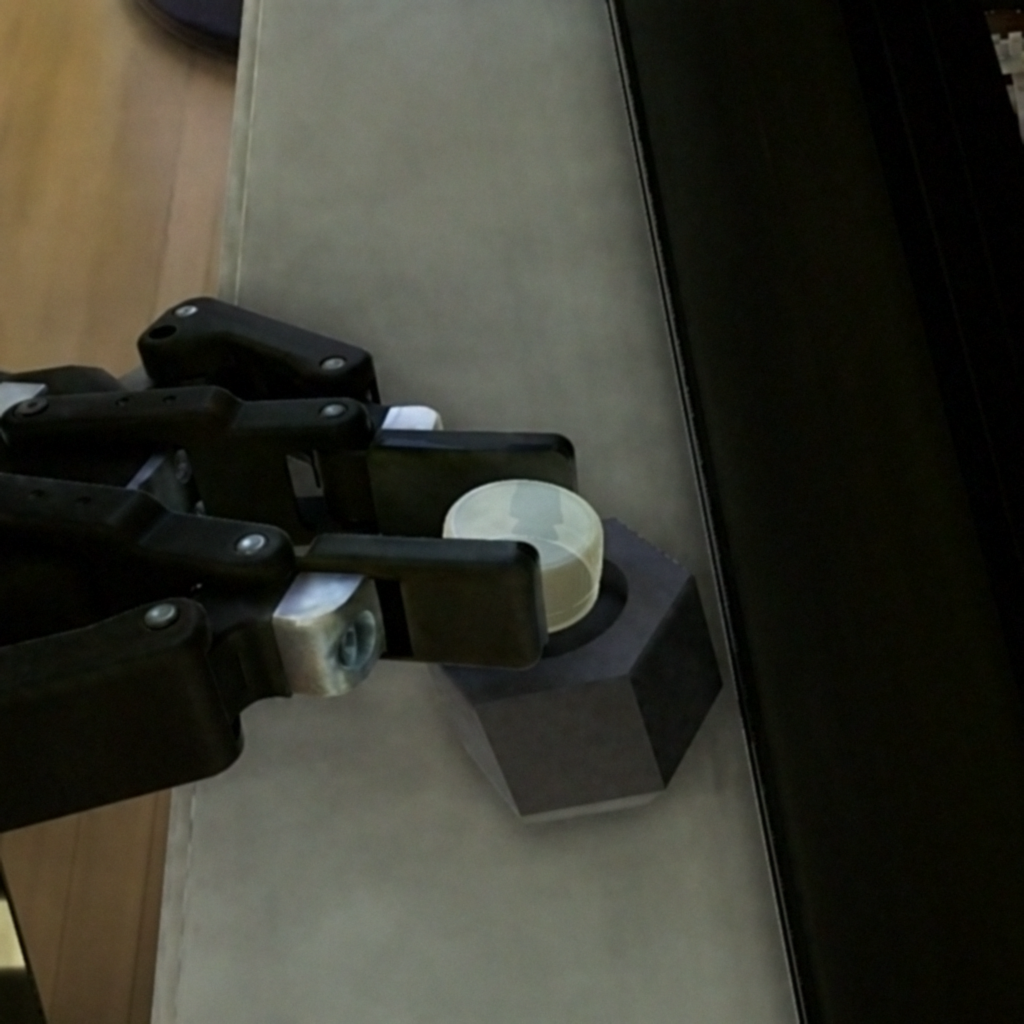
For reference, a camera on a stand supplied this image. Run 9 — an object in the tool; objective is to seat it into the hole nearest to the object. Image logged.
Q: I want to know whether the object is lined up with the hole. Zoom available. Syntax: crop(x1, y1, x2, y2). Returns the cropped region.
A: crop(390, 480, 690, 780)
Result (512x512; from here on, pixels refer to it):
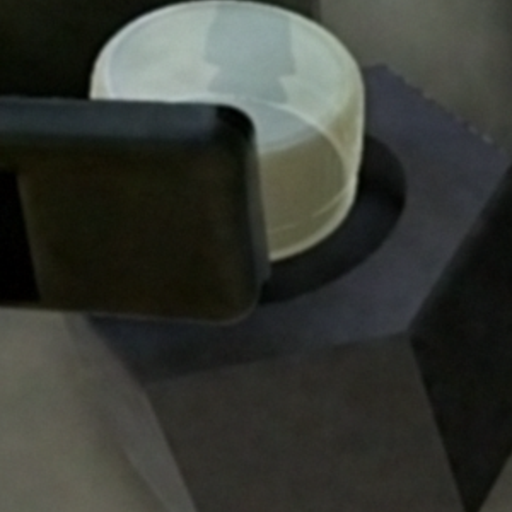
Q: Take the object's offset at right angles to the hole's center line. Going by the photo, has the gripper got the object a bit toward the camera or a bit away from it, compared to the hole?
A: A bit toward the camera, 2 mm.
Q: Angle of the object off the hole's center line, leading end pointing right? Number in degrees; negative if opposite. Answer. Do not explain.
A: -18
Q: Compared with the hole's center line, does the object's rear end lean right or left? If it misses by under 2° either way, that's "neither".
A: Right
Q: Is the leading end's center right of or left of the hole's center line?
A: Left
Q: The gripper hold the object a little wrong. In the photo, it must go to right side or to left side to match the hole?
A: Right side
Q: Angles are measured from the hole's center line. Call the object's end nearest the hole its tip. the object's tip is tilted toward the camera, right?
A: no
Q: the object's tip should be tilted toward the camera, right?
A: yes
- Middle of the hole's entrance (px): [272, 211]
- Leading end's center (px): [223, 174]
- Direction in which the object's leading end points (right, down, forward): [-0.04, 0.80, 0.60]
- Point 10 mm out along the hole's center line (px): [246, 137]
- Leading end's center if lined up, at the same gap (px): [251, 151]
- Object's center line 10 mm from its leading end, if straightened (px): [194, 97]
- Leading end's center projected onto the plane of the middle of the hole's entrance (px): [245, 234]
